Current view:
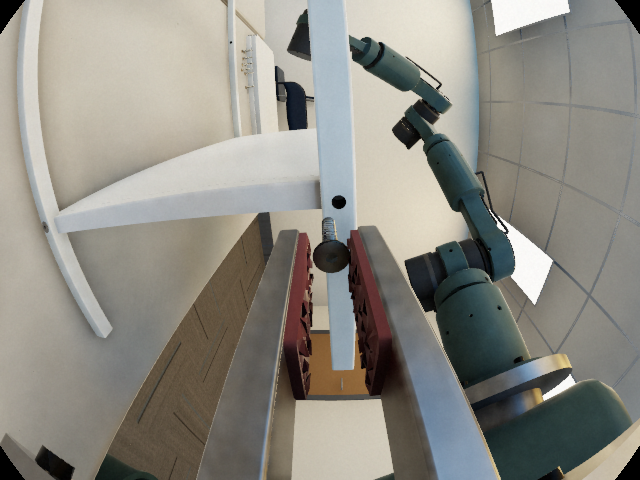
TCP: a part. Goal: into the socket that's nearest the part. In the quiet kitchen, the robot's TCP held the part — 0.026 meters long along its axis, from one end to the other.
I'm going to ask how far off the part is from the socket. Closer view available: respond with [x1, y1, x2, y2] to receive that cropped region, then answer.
[270, 170, 380, 280]
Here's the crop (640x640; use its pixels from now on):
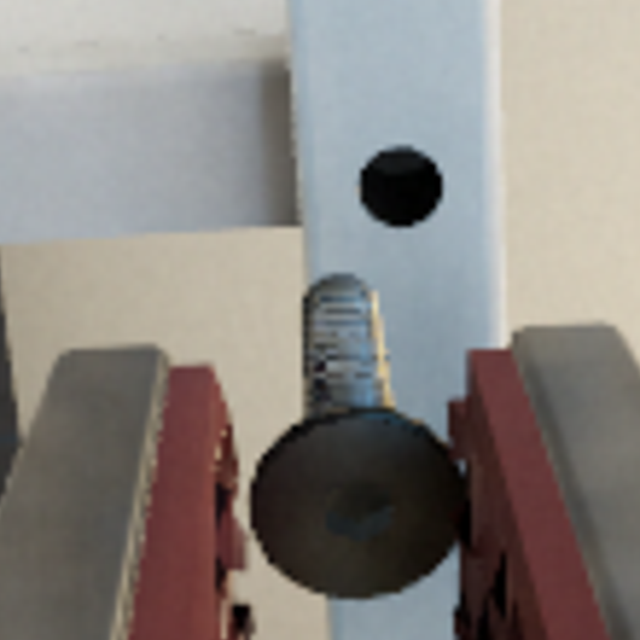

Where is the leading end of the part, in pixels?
(338, 306)

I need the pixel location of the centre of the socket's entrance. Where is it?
(400, 187)

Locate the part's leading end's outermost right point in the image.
(377, 305)

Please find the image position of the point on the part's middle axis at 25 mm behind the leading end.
(357, 502)

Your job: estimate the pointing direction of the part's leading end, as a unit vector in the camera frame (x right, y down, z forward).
[-0.01, -0.43, 0.90]

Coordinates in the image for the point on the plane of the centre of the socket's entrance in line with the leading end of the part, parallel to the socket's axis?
(344, 196)

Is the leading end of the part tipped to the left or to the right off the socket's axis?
left

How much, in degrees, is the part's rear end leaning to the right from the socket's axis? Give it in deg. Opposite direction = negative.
3

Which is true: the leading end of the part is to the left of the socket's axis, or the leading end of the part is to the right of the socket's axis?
left

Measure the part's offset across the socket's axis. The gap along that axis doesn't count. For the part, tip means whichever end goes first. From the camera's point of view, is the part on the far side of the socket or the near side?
The far side

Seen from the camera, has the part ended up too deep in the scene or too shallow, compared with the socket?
Too deep
